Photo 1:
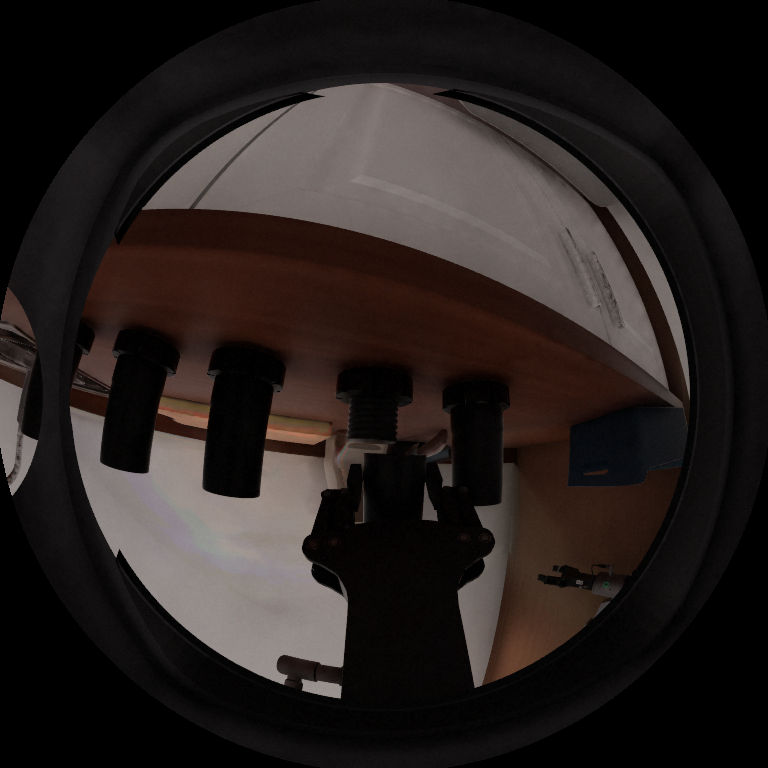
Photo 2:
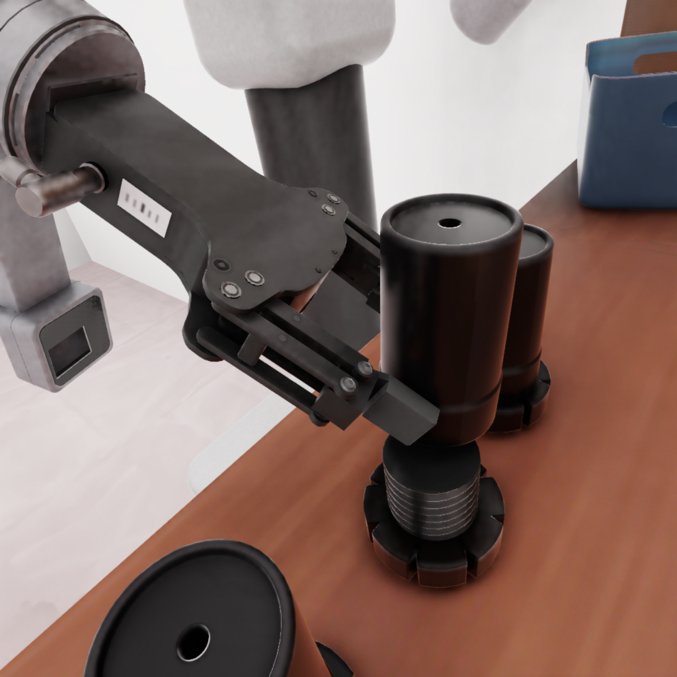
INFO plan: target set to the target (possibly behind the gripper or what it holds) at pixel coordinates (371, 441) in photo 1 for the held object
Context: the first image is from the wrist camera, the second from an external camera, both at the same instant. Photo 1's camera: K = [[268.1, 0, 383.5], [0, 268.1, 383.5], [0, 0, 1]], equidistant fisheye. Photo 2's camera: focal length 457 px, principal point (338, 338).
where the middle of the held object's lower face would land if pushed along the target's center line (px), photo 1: (395, 442)
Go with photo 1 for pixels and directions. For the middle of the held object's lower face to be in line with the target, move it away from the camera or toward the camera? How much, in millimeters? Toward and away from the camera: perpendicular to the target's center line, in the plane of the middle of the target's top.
away, 0.8 mm
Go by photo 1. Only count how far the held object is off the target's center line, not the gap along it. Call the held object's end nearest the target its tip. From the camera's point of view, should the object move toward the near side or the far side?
Toward the far side.
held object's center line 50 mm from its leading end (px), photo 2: (444, 291)
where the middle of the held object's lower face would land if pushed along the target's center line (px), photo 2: (436, 417)
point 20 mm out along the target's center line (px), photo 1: (369, 470)
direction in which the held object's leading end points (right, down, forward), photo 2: [0.08, 0.79, 0.60]
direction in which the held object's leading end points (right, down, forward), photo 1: [0.04, -0.97, 0.25]
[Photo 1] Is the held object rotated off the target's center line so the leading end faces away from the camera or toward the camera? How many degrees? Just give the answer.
toward, 3°
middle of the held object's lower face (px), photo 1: (395, 454)
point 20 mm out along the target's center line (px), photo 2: (428, 413)
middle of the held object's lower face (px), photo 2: (436, 403)
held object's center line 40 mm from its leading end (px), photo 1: (393, 510)
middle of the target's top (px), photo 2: (430, 451)
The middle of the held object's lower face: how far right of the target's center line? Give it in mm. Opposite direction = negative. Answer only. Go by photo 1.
17.1
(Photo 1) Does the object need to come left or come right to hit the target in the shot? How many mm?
Left, 17.1 mm
